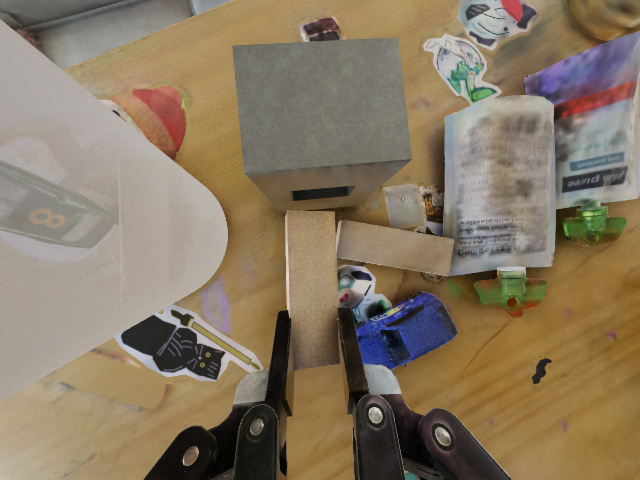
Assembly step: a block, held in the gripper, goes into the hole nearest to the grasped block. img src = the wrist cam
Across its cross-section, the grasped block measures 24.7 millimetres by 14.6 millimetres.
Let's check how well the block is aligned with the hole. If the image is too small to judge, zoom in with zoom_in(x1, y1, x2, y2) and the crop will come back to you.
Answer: zoom_in(180, 180, 460, 460)
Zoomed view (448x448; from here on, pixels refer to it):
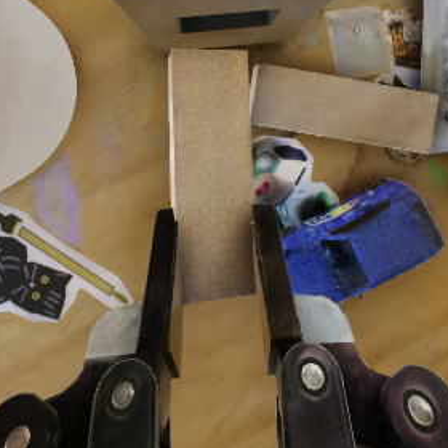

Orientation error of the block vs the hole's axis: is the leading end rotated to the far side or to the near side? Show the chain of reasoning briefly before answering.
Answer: If it were straight, the block would be seen about 81° from end-on
It's seen about 78° from end-on
Its rear end leans 81 - 78 = 3° to the near side, so its leading end points to the far side
Final answer: Far side

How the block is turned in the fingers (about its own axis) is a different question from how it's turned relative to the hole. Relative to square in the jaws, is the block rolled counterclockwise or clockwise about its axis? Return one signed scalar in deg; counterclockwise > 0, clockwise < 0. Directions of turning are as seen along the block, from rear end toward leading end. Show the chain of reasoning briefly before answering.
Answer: Across its leading end, its midline runs from x=169, y=53 to x=241, y=54
Square in the fingers, that would run from x=169, y=55 to x=243, y=52
So it's rolled about 12° clockwise
Final answer: -12

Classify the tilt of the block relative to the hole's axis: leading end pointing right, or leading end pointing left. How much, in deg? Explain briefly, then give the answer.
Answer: Leading end at x=206, y=54
50 mm back along its center line: x=211, y=206
If it were straight, that would be at x=221, y=203
The difference has a component of 10.2 px left
At about 3.06 px/mm, that's 10.2 / 3.06 = 3.3 mm
Its rear end leans asin(3.3 / 50) = 4° that way, so its leading end points right
Final answer: Right, 4 degrees

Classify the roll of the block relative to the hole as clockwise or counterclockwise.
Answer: Clockwise

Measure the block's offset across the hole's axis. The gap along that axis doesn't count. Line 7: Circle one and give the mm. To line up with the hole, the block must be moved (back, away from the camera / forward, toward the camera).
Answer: Forward, toward the camera, 7.8 mm

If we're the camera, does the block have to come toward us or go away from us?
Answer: toward us
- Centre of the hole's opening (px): x=227, y=22
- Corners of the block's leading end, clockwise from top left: x=170, y=48, x=248, y=49, x=236, y=58, x=167, y=58
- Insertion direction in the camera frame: [-0.10, -0.99, 0.03]
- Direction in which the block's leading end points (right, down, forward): [-0.04, -1.00, 0.09]
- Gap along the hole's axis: 8.1 mm
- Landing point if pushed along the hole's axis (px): x=204, y=30
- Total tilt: 5 degrees
